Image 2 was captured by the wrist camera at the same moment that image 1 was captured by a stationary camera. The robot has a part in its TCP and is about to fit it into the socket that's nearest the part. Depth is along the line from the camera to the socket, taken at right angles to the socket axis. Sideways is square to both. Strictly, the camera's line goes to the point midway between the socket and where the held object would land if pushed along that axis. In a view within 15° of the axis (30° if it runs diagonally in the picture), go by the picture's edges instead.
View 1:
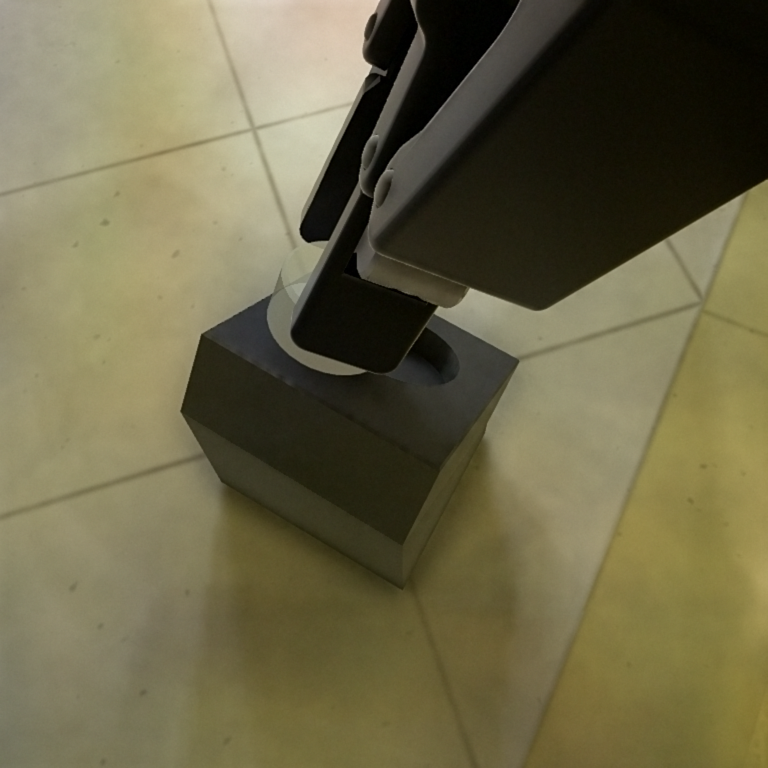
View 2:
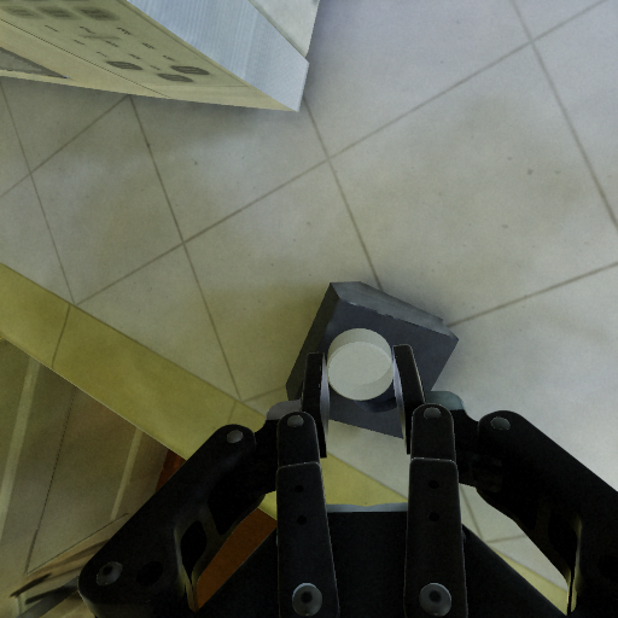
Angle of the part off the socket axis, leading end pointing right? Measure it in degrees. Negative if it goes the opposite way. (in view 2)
12.4
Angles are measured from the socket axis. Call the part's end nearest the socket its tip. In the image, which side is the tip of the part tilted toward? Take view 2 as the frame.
Right
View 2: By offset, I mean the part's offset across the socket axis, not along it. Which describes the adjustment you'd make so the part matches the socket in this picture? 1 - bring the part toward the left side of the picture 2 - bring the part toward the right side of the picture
2
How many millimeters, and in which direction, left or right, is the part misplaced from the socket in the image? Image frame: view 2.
3.1 mm, left
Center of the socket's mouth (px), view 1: [400, 345]
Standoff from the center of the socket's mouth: 6.1 mm
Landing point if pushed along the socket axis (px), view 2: [356, 350]
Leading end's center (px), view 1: [328, 326]
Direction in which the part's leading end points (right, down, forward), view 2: [0.09, -0.39, 0.92]
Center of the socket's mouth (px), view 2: [382, 384]
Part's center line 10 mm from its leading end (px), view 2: [359, 369]
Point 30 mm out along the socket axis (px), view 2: [404, 424]
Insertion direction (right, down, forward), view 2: [-0.14, -0.37, 0.92]
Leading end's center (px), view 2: [359, 357]
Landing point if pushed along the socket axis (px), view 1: [320, 349]
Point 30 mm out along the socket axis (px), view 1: [448, 232]
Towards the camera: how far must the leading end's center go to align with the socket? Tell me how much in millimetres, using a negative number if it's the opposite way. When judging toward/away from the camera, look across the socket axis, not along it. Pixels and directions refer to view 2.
-22.0
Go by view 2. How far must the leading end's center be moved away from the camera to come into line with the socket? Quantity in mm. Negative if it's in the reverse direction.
22.0
